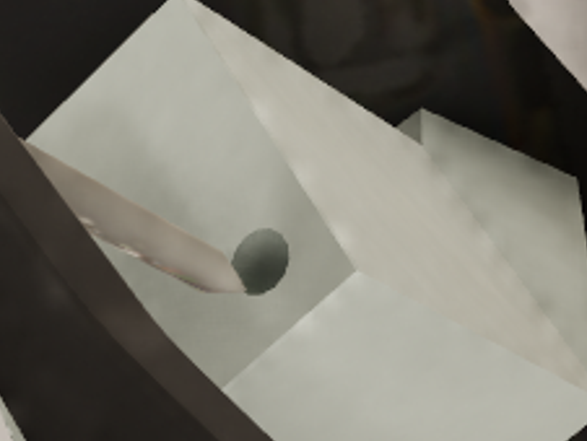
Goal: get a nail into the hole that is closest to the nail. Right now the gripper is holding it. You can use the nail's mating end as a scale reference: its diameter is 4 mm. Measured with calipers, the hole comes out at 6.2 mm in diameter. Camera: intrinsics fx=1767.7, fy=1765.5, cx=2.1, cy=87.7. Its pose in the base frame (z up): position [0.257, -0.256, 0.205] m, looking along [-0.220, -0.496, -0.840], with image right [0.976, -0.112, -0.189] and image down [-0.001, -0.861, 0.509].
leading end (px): (242, 288)
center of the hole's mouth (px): (259, 261)
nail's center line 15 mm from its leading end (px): (134, 230)
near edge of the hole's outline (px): (285, 273)
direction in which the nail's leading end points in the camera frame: [0.66, 0.39, 0.64]
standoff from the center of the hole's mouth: 4 mm
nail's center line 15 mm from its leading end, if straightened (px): (132, 236)
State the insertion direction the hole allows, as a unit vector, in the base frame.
[0.51, -0.70, -0.49]
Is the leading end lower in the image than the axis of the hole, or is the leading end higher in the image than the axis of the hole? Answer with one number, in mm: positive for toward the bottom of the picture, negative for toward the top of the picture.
3
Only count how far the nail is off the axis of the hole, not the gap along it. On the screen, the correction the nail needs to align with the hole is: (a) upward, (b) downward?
(a) upward
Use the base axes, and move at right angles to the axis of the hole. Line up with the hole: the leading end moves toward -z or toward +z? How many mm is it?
3 mm -z
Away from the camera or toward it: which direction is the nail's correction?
Away from the camera.
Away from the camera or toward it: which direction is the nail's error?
Toward the camera.
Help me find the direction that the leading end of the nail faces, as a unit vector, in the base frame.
[0.50, -0.73, -0.47]
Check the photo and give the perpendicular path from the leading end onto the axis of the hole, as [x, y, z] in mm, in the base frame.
[-0.8, 1.8, -3.4]
